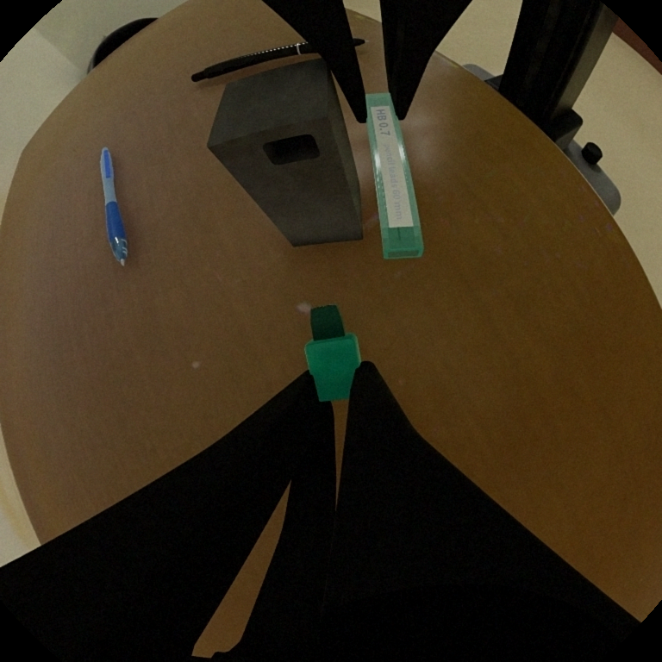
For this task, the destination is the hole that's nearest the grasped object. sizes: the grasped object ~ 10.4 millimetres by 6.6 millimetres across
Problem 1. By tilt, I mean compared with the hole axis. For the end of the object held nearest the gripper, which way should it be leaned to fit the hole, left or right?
left
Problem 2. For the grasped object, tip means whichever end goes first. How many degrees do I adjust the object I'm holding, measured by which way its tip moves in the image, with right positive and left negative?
12°
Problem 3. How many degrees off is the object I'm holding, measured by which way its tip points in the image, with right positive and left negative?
-12°
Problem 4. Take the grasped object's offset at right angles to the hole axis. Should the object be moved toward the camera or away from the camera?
toward the camera
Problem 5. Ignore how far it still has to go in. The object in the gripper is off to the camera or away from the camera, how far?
Away from the camera, 1.4 mm.
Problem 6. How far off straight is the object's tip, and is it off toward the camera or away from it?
16°, toward the camera
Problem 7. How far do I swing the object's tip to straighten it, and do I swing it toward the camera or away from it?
16°, away from the camera
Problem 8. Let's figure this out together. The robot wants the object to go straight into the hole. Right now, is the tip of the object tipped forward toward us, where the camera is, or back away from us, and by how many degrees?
Forward toward us, 16 degrees.
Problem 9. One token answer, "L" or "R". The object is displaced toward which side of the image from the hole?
R
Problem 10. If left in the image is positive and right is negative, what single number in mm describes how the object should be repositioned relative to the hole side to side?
+7.8 mm
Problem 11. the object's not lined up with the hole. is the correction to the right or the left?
to the left
